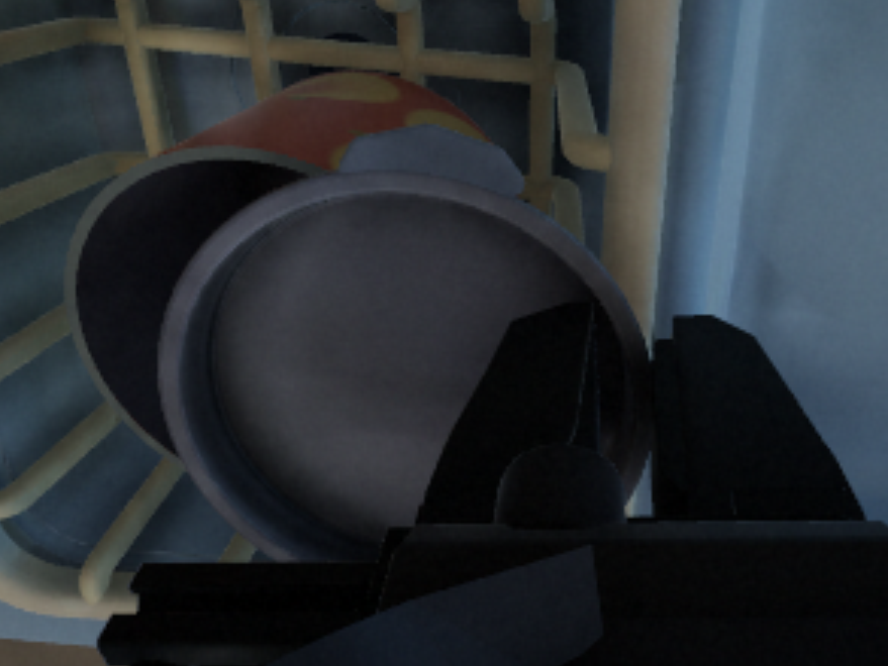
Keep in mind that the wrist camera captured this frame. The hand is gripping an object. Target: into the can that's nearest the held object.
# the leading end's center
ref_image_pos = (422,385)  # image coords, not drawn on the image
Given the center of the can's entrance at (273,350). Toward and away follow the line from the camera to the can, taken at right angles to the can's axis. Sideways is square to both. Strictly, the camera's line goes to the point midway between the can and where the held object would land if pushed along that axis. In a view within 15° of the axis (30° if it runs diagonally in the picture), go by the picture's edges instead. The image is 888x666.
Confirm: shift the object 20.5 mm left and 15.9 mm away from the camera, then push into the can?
No. Tilt the object's back end 7° away from the camera, pivoting on its leading end. Then make that move, and push it straight in.
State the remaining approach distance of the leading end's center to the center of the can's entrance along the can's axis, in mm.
9.8 mm
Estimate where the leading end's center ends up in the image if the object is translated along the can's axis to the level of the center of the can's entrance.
(439,352)
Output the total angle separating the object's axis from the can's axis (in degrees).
7
